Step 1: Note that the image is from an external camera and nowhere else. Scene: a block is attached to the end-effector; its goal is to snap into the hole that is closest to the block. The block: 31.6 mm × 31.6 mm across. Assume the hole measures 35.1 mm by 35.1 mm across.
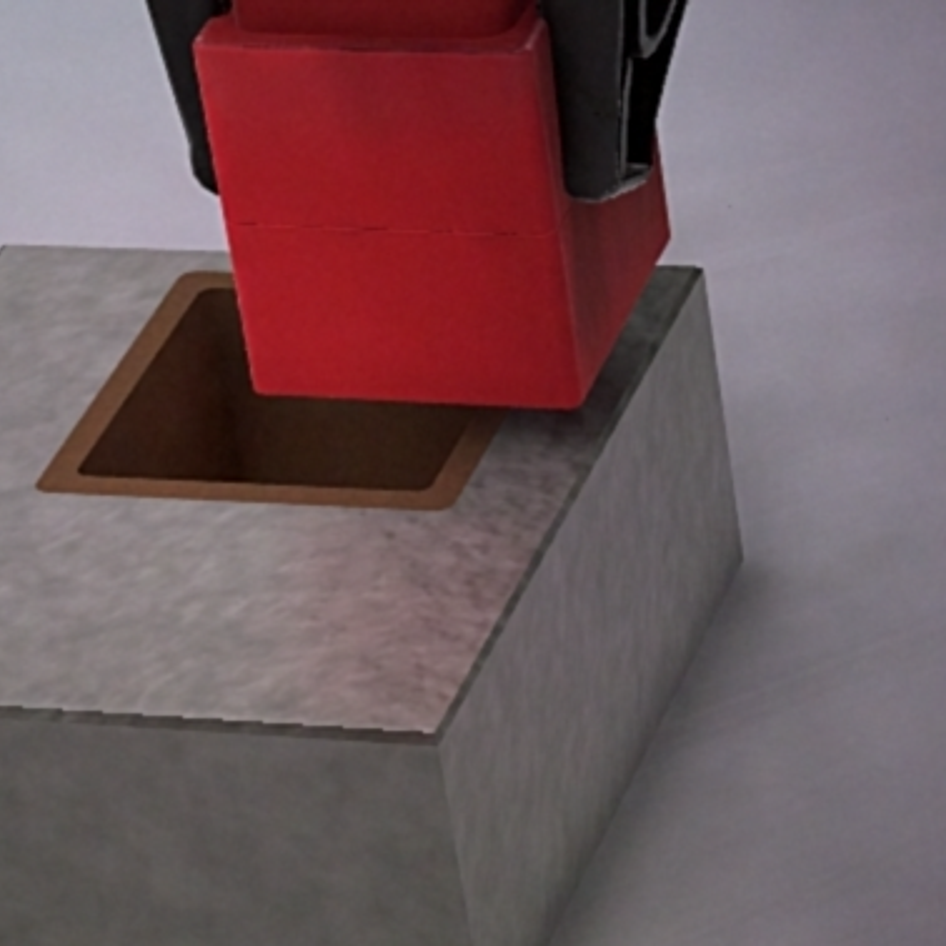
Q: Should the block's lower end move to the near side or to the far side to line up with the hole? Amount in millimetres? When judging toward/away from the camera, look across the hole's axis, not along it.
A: Far side, 5 mm

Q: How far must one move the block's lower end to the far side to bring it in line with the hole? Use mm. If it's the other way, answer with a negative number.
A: 5

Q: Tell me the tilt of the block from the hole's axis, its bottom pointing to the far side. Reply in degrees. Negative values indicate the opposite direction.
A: 1.2

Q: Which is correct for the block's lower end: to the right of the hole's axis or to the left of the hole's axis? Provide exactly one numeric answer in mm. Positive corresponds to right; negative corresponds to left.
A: 15

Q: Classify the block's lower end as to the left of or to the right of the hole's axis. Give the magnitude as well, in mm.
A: Right, 15 mm

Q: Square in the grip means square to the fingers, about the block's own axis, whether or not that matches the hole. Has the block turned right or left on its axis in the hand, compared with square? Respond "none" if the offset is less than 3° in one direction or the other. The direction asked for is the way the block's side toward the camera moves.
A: none

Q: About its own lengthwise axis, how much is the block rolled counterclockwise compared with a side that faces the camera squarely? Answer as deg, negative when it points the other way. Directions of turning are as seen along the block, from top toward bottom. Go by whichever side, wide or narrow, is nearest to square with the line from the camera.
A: -22.0

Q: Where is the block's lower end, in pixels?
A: x=464, y=312

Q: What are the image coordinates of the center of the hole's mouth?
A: x=311, y=386

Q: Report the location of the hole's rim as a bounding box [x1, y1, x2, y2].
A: [72, 287, 543, 492]

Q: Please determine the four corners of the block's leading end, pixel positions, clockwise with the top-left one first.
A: x=357, y=220, x=674, y=232, x=578, y=410, x=250, y=394

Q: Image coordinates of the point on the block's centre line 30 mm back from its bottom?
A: x=420, y=26

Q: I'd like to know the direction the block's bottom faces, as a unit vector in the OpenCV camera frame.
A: [0.15, 0.84, 0.52]

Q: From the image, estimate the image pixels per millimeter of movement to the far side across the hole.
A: 5.2

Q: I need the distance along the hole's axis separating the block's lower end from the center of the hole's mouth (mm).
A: 8 mm

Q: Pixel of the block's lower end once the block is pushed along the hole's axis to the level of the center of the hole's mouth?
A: x=476, y=386
